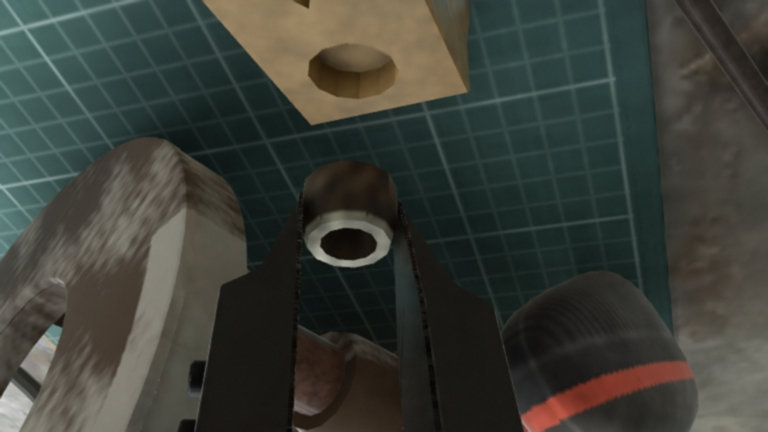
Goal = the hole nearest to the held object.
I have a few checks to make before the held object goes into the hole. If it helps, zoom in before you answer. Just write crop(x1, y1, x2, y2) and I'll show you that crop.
crop(170, 0, 510, 340)
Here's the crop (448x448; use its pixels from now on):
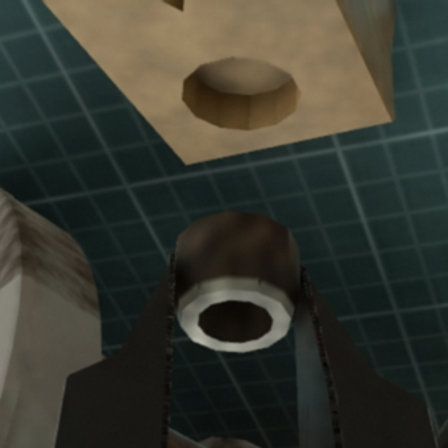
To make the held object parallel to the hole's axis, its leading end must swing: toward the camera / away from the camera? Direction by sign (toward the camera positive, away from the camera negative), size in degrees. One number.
12
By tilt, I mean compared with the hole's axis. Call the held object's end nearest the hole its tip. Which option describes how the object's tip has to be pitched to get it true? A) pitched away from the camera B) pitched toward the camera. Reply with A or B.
B
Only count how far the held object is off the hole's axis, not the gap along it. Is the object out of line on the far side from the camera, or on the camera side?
On the camera side, 3 mm.
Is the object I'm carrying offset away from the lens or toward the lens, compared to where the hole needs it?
It's offset toward the lens.
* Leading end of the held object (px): (237, 252)
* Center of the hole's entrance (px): (241, 96)
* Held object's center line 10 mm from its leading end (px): (235, 305)
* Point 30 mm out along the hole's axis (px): (236, 253)
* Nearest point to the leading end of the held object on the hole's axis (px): (235, 260)
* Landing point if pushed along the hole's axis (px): (242, 85)
